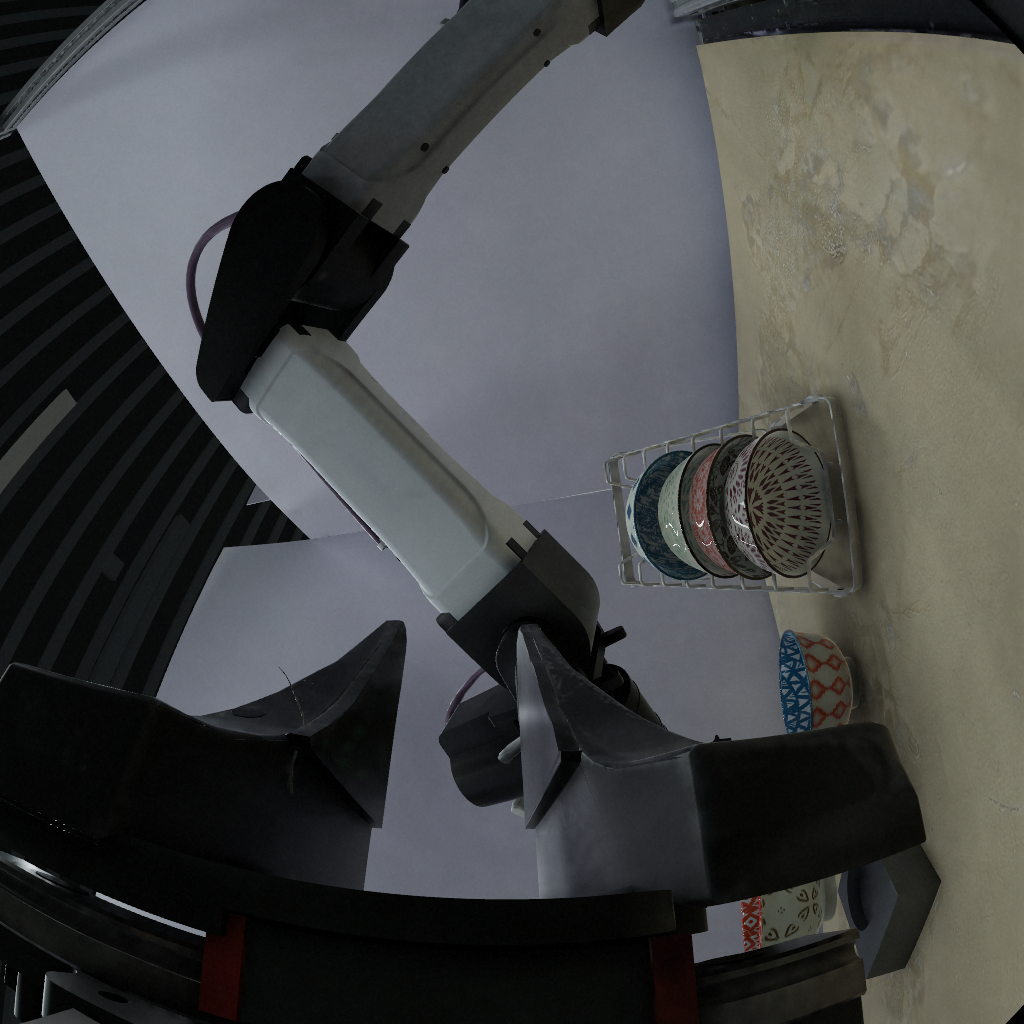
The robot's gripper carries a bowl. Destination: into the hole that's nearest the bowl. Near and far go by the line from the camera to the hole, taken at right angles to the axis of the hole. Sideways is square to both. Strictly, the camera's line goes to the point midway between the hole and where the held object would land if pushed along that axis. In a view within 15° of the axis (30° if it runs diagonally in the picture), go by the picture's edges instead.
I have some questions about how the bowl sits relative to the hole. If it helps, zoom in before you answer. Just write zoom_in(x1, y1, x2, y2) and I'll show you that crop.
zoom_in(690, 740, 940, 990)
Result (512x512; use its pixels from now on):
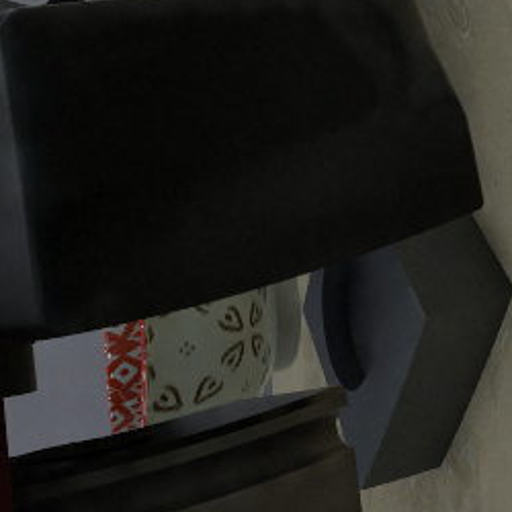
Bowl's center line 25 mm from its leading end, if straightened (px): (215, 319)
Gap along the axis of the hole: 30.8 mm
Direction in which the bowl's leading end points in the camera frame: [0.95, -0.16, -0.26]
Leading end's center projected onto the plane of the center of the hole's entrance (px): (364, 284)
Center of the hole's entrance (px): (345, 316)
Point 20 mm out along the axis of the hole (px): (295, 328)
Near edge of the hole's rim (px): (370, 310)
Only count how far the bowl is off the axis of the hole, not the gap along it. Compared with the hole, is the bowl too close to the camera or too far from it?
Too close
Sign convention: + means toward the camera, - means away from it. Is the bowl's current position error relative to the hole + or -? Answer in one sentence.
The error is +.
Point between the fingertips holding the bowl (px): (117, 216)
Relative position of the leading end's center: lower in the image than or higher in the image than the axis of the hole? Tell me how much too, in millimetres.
10.2 mm higher
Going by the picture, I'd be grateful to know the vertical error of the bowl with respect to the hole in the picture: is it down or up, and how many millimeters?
Up, 10.2 mm
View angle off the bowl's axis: 76°
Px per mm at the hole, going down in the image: 2.5
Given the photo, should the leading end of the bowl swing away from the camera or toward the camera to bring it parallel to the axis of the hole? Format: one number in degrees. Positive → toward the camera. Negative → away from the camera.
-1
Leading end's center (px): (283, 304)
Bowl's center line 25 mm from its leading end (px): (215, 319)
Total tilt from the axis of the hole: 1°
